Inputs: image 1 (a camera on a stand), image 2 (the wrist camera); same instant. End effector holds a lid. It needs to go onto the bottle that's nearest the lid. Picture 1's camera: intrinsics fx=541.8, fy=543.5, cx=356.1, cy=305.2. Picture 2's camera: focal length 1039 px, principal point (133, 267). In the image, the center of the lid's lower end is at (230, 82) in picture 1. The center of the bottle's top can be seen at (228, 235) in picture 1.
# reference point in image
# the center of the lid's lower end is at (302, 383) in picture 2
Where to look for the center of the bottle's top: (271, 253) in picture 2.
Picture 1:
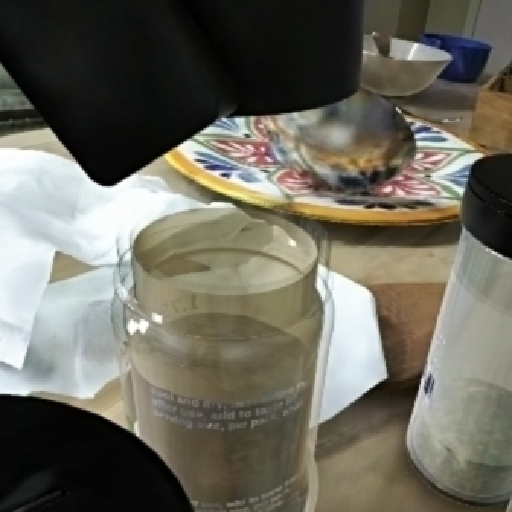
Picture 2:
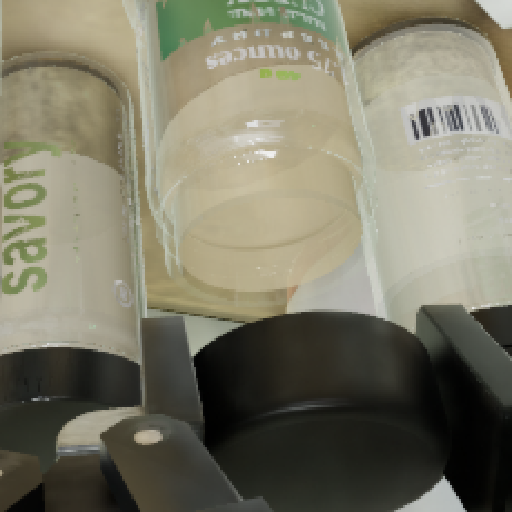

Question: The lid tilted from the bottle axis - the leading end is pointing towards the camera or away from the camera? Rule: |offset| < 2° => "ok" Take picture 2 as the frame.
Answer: Away

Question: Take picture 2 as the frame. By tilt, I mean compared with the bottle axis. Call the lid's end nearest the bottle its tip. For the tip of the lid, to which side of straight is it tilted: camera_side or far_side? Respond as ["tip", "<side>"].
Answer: ["tip", "far_side"]

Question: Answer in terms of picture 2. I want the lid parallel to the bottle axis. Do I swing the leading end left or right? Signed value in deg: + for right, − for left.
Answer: 0

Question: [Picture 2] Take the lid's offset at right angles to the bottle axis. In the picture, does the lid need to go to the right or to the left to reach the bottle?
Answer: It needs to go to the left.

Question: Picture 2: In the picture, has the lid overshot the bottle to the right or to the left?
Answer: It has overshot to the right.
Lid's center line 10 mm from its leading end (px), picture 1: (223, 9)
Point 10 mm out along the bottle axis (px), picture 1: (229, 182)
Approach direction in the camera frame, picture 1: [-0.14, 0.82, 0.55]
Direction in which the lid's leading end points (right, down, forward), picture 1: [-0.03, 0.83, 0.56]
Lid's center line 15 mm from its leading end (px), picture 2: (315, 466)
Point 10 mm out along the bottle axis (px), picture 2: (278, 302)
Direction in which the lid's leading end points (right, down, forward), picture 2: [-0.03, -0.78, 0.62]
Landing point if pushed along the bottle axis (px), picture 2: (281, 250)
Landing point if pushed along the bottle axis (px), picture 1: (229, 230)

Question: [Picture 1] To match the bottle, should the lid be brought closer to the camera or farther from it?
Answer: Closer

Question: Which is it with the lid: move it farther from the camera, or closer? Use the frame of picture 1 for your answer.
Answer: Move it closer to the camera, 2 mm.
